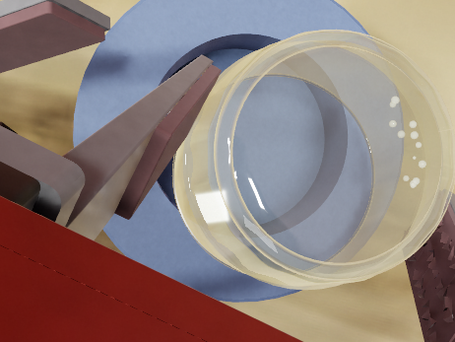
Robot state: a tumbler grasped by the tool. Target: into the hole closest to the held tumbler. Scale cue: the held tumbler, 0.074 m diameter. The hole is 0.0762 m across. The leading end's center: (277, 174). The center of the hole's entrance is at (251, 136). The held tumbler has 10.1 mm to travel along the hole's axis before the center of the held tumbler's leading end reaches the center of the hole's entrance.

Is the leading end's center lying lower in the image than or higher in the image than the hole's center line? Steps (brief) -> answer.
Leading end at (277, 174), hole at (251, 136)
Gap along the axis ≈ 10.1 mm
Pushed straight in, it lands at (271, 173)
Its miss has a component of 37.5 px toward the bottom of the picture
Scale that way ≈ 2.66 px/mm
Offset = 37.5 / 2.66 = 14.1 mm
Answer: lower

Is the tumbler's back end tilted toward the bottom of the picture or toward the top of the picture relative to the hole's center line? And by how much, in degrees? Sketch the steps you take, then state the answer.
Leading end at (277, 174)
50 mm back along its center line: (308, 164)
If it were straight, that would be at (314, 179)
The difference has a component of 15.5 px toward the top of the picture
At about 3.59 px/mm, that's 15.5 / 3.59 = 4.3 mm
Its back end leans asin(4.3 / 50) = 5° that way, so its leading end points toward the bottom of the picture
Answer: 5° up

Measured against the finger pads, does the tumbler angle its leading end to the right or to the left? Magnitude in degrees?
1° left

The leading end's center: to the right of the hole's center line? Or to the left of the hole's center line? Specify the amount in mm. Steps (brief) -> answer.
Leading end at (277, 174), hole at (251, 136)
Gap along the axis ≈ 10.1 mm
Pushed straight in, it lands at (271, 173)
Its miss has a component of 20.4 px to the right
Scale that way ≈ 2.62 px/mm
Offset = 20.4 / 2.62 = 7.8 mm
Answer: 7.8 mm right

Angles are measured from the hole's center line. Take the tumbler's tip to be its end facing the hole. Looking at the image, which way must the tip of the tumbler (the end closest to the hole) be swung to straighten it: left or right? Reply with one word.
left

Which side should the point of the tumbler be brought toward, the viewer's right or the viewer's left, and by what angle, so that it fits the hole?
The viewer's left, 2°
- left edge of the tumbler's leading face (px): (172, 175)
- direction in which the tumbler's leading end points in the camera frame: [-0.23, 0.08, 0.97]
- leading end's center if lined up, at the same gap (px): (256, 135)
